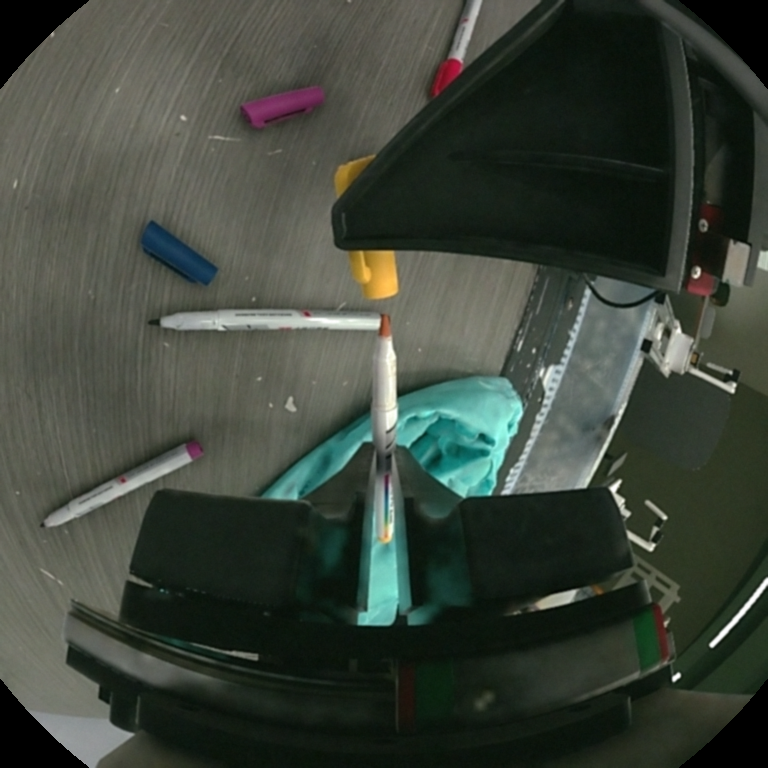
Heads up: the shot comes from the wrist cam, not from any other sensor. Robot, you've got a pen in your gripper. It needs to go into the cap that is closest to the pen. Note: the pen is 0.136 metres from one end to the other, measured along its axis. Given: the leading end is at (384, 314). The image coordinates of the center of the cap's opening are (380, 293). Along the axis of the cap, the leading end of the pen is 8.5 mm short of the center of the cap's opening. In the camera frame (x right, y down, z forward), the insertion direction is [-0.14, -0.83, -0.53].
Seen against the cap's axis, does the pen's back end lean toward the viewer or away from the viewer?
Away

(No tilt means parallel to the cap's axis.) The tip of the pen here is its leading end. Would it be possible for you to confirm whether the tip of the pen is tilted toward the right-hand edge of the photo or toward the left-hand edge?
It is tilted toward the right-hand edge.

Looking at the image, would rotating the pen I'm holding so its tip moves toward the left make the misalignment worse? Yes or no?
No

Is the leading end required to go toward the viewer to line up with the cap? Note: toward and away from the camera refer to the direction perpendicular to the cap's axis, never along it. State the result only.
Yes

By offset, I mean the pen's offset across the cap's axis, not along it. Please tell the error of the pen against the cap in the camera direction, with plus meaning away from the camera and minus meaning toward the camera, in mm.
+4 mm

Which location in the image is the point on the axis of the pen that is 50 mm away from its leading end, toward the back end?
(384, 430)

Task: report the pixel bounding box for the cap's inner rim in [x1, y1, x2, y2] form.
[365, 288, 395, 298]

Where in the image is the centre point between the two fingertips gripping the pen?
(383, 440)

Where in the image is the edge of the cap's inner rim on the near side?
(381, 297)

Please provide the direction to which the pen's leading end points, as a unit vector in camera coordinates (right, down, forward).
[0.00, -0.83, -0.56]

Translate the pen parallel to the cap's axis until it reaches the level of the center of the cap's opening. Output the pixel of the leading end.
(380, 289)
